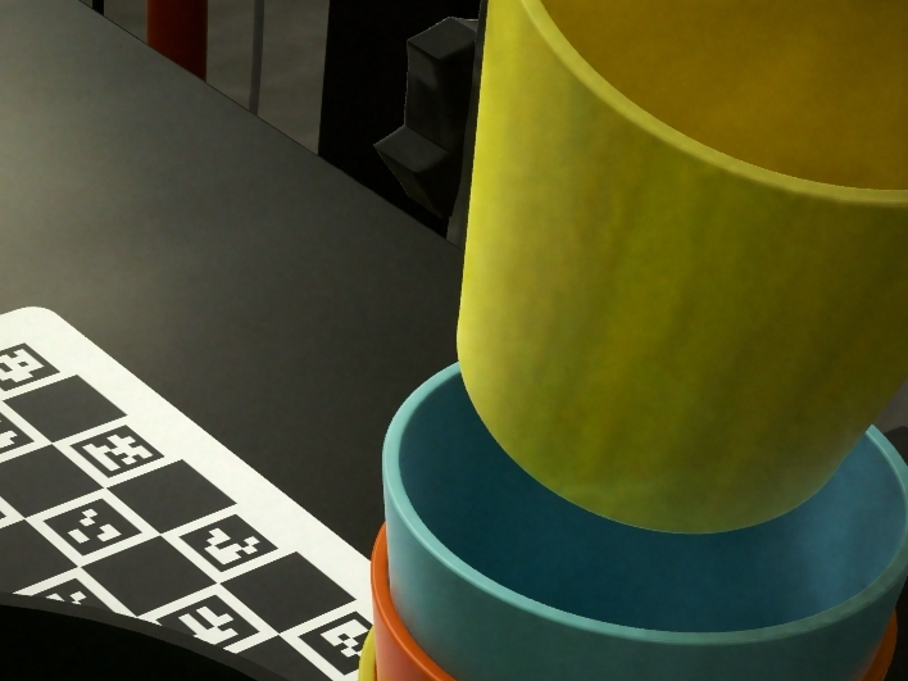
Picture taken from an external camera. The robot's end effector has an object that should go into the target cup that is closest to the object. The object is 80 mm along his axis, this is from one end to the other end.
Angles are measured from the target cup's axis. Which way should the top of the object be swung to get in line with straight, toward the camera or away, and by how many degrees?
Away from the camera, 17.8°
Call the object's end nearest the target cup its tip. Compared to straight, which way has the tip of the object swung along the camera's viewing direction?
Away from the camera
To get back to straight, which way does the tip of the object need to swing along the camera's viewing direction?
Toward the camera
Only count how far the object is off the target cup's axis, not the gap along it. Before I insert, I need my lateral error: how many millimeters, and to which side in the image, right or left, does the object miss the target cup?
2 mm, left
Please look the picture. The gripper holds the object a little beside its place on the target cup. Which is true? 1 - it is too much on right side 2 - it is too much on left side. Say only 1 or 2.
2
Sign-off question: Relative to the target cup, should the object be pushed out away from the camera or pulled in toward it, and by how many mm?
In toward the camera, 3 mm
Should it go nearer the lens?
Yes
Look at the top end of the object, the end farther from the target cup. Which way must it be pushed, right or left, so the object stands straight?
Left
